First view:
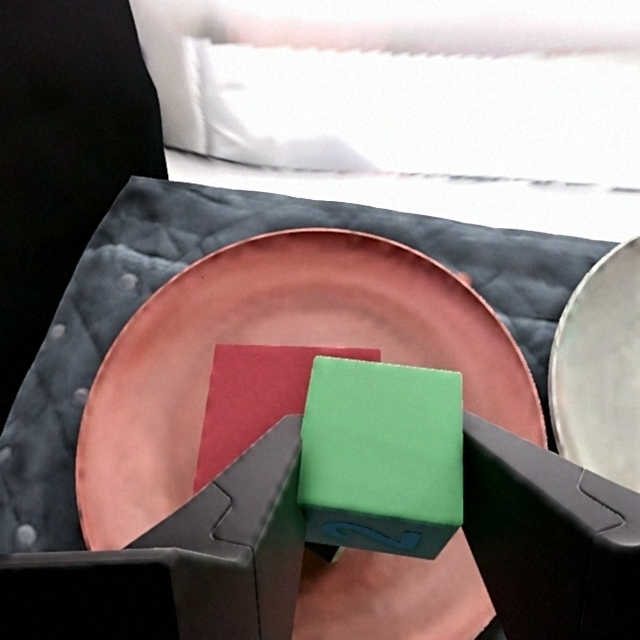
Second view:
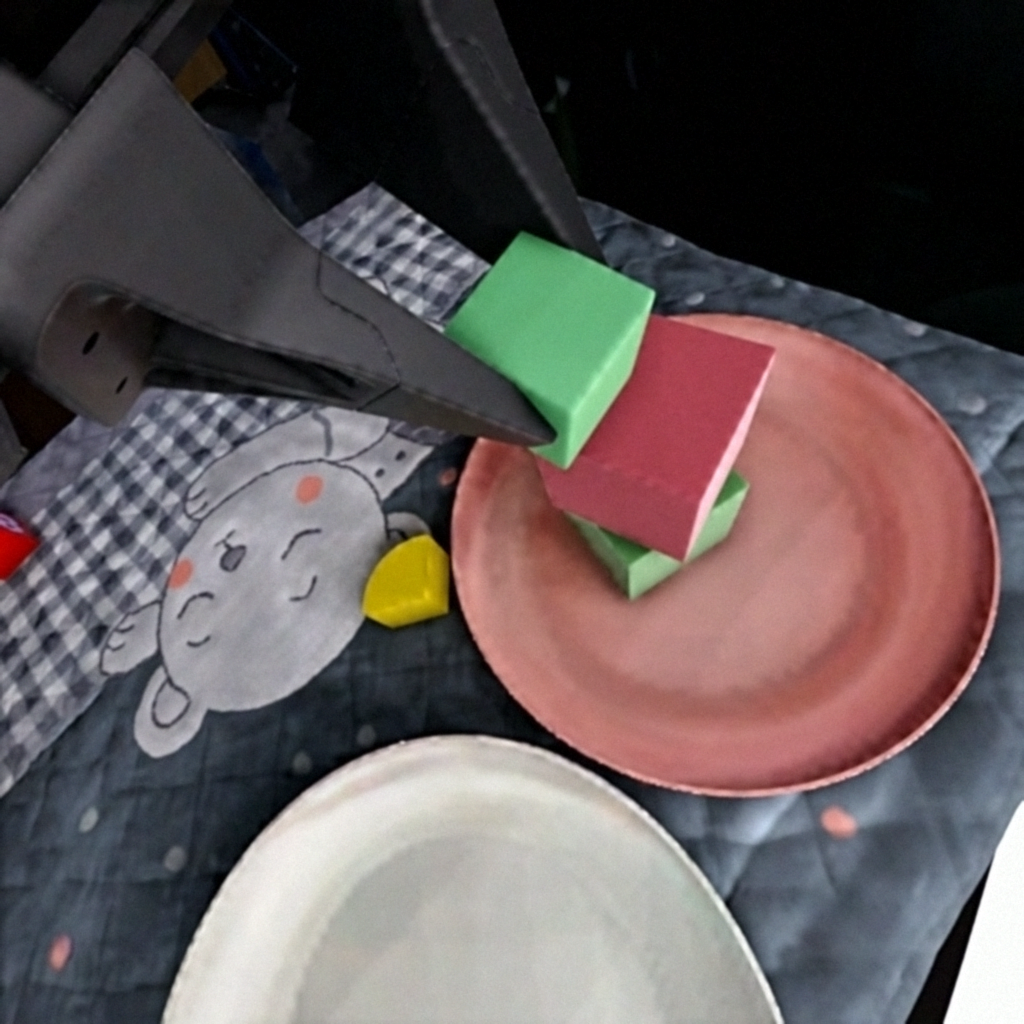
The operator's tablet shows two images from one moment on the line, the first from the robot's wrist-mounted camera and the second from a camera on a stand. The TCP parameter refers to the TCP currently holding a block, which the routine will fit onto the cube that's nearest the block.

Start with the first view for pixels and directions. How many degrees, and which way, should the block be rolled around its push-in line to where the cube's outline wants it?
4° counterclockwise.

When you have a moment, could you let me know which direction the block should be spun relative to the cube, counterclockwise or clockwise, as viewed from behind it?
Counterclockwise

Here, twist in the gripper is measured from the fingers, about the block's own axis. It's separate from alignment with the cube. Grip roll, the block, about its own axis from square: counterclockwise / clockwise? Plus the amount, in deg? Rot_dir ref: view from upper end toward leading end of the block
Clockwise, 10°

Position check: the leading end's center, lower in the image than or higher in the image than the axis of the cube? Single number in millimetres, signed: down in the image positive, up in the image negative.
16.9

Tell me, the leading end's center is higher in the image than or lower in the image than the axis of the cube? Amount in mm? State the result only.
Lower, 16.9 mm

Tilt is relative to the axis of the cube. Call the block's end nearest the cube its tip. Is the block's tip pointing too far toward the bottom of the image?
Yes

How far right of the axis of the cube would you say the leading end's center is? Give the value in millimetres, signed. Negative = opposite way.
22.1

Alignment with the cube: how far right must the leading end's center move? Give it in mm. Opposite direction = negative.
-22.1
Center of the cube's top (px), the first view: (289, 429)
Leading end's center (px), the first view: (372, 483)
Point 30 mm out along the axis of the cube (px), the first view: (270, 400)
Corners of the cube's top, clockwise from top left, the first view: (214, 342), (381, 347), (378, 532), (186, 519)
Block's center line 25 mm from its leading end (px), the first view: (380, 439)
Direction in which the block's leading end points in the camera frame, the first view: [0.02, 0.58, 0.82]
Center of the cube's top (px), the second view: (648, 389)
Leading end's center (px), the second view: (546, 391)
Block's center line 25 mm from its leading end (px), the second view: (546, 326)
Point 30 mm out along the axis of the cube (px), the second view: (652, 306)
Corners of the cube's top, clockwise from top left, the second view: (606, 300), (779, 345), (701, 501), (524, 432)
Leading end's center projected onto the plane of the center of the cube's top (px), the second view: (558, 438)
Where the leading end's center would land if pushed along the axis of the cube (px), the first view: (371, 492)

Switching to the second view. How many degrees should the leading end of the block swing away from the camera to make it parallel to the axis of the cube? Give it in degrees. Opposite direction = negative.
-8

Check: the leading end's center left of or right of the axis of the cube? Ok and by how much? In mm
Left, 25.2 mm

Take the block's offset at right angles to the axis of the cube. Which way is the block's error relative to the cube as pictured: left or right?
Left
